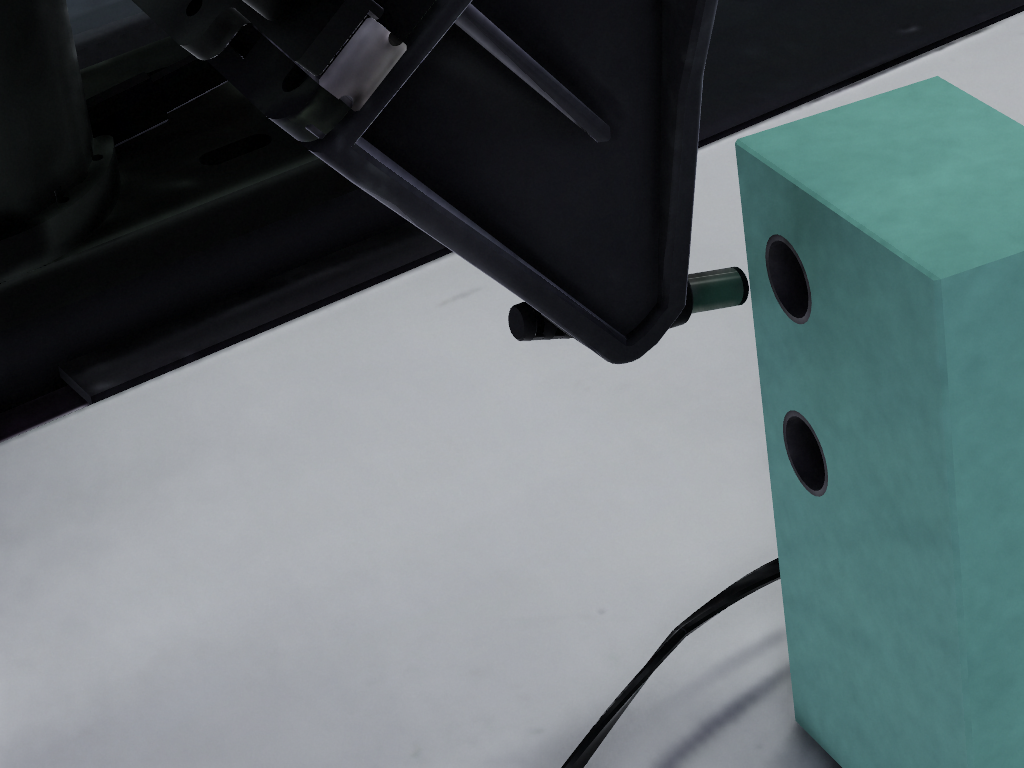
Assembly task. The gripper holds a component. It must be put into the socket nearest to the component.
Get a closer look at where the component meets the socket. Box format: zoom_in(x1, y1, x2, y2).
zoom_in(640, 170, 850, 380)
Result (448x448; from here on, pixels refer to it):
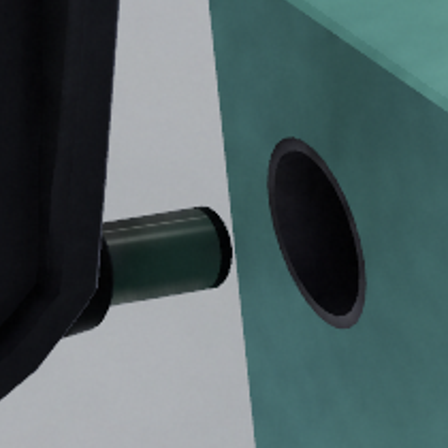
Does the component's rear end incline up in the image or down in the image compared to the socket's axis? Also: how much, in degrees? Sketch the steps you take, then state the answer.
Leading end at (212, 246)
10 mm back along its center line: (83, 268)
If it were straight, that would be at (77, 291)
The difference has a component of 19.9 px up in the image
At about 15.32 px/mm, that's 19.9 / 15.32 = 1.3 mm
Its rear end leans asin(1.3 / 10) = 7° that way, so its leading end points down in the image
Answer: 7° up
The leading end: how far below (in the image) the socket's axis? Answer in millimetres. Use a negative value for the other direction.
-1.3
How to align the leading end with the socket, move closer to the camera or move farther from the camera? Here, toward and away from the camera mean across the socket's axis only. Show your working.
Leading end at (212, 246), socket at (316, 233)
Gap along the axis ≈ 5.8 mm
Pushed straight in, it lands at (288, 220)
Its miss has a component of 21.9 px farther from the camera
Scale that way ≈ 6.01 px/mm
Offset = 21.9 / 6.01 = 3.6 mm
Answer: Closer
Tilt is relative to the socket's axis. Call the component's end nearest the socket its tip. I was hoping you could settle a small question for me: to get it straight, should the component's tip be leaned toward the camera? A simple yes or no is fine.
Yes
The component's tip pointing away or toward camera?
away
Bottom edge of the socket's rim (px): (343, 315)
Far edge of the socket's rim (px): (283, 244)
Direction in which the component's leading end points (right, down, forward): [0.87, -0.16, 0.46]
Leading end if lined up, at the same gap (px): (239, 259)
